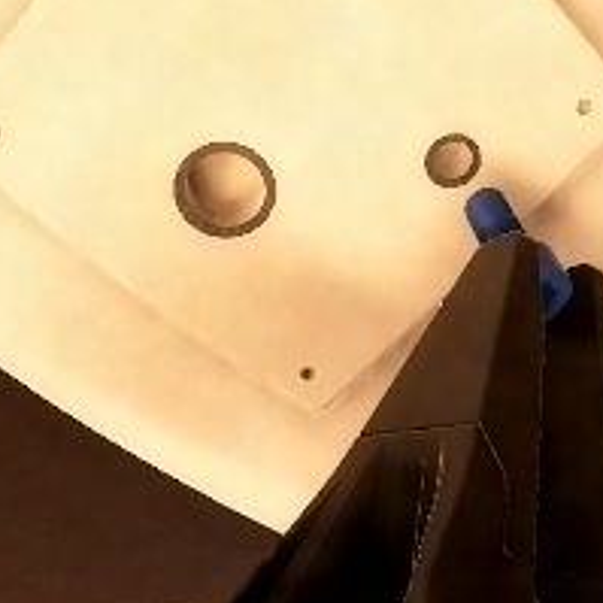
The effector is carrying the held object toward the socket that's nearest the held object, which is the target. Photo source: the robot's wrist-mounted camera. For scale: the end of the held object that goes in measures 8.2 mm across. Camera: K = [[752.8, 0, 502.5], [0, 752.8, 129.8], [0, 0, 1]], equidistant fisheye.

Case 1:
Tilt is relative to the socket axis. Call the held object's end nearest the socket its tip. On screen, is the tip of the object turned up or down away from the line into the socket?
up

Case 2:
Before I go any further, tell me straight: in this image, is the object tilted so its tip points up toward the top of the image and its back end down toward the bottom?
Yes
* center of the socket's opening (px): [453, 161]
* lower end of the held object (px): [484, 204]
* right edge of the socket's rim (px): [473, 159]
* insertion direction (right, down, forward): [-0.30, -0.33, 0.89]
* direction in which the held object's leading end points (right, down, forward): [-0.32, -0.48, 0.82]
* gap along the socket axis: 23.2 mm
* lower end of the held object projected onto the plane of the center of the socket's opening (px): [453, 159]
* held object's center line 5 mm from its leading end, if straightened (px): [491, 216]
